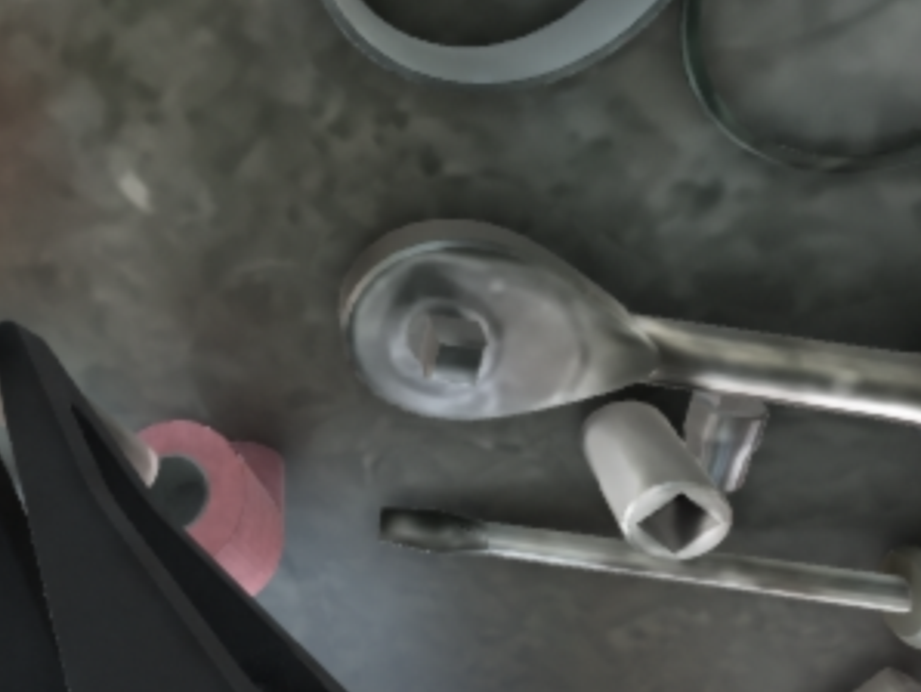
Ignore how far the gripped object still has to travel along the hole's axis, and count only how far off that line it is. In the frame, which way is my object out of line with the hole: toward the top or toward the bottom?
top
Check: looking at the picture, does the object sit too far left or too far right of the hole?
Too far left
